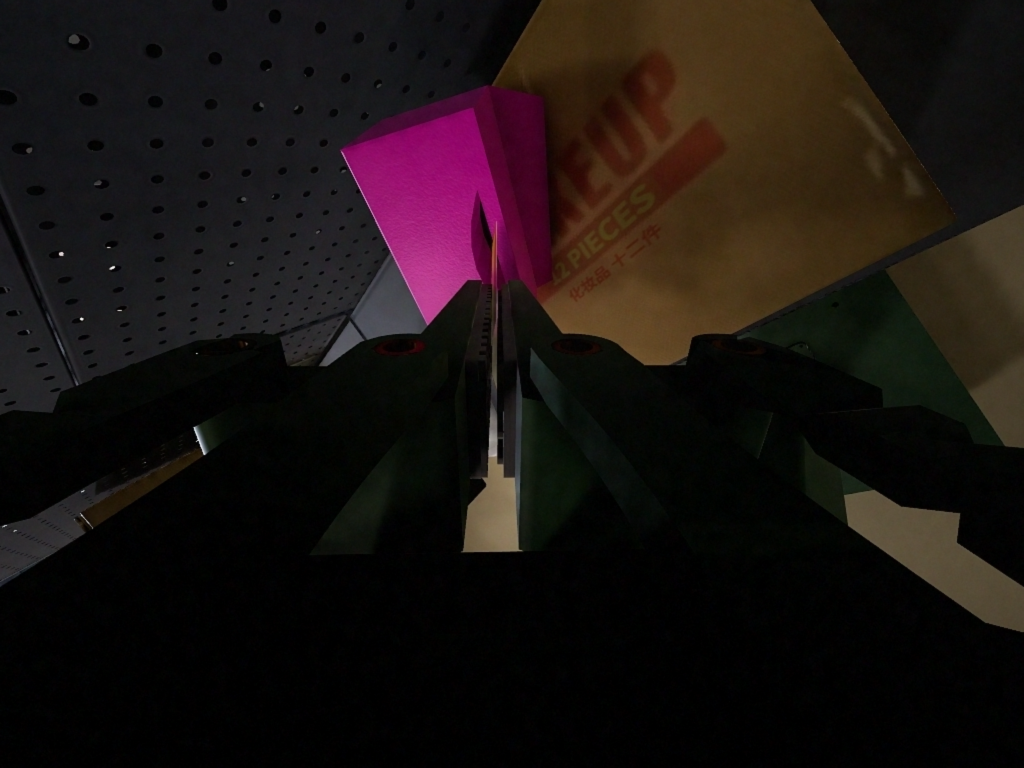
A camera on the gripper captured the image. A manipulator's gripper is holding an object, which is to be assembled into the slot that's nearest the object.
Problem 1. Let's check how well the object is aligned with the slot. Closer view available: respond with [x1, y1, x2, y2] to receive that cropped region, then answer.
[380, 150, 630, 400]
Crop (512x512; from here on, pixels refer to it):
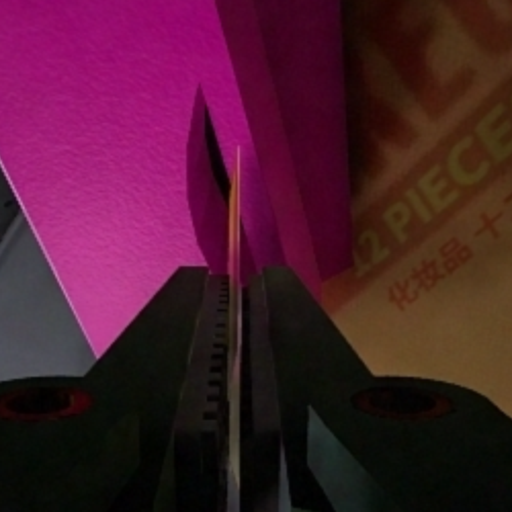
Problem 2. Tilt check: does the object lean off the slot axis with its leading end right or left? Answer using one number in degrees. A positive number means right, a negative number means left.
-5
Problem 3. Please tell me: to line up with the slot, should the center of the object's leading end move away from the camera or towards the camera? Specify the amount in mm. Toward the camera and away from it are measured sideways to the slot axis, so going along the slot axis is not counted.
Towards, 4.0 mm
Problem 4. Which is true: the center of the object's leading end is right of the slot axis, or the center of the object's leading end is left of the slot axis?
Right
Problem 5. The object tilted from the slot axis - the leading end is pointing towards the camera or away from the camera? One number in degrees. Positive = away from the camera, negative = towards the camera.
-5
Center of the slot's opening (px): (220, 237)
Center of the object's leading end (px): (258, 276)
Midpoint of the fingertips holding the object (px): (235, 347)
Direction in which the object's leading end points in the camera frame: [-0.02, -0.76, 0.65]
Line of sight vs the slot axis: 28°
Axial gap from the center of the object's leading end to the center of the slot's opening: 4.9 mm
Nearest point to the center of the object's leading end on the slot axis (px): (218, 250)
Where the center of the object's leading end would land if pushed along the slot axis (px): (260, 263)
